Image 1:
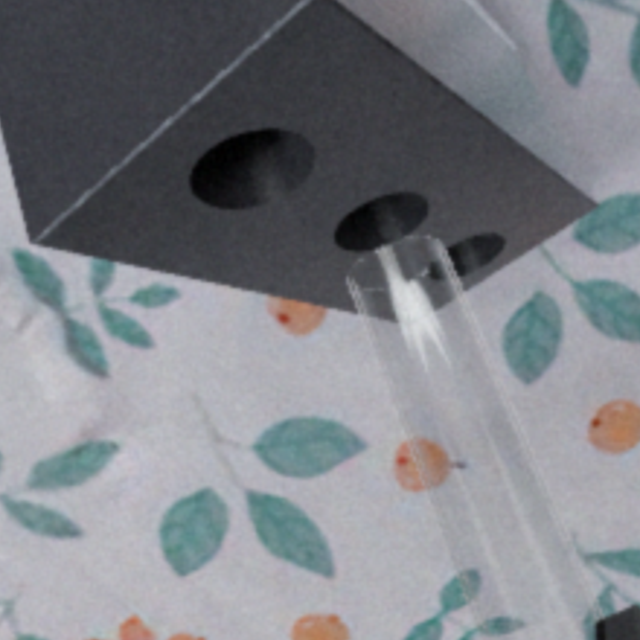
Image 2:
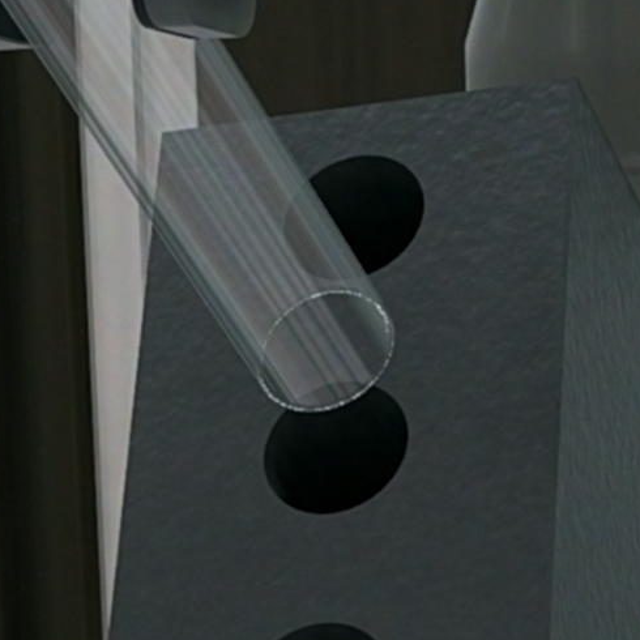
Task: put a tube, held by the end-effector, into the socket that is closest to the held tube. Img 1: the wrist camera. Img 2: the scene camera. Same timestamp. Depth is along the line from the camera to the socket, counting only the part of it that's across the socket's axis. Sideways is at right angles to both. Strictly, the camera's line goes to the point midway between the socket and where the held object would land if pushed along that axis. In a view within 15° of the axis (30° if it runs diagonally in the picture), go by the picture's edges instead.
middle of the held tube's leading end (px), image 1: (396, 264)
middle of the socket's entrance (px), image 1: (382, 223)
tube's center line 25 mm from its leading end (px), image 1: (443, 381)
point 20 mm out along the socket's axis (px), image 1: (418, 306)
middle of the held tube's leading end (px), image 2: (326, 349)
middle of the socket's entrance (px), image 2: (335, 447)
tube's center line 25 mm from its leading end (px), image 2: (260, 248)
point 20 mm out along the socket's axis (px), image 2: (286, 372)
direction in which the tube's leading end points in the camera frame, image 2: [0.29, 0.54, 0.79]
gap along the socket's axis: 13 mm
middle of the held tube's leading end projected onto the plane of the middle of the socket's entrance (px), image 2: (357, 399)
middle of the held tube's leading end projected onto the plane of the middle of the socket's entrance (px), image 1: (371, 207)
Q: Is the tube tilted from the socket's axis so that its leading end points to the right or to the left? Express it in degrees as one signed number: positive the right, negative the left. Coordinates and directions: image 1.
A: 1
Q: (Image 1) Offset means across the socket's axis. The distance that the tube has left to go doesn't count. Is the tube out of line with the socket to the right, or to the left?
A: left
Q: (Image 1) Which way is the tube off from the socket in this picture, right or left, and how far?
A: Left, 1 mm
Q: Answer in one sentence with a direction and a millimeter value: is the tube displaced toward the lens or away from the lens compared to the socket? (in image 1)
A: It is displaced 8 mm toward the lens.
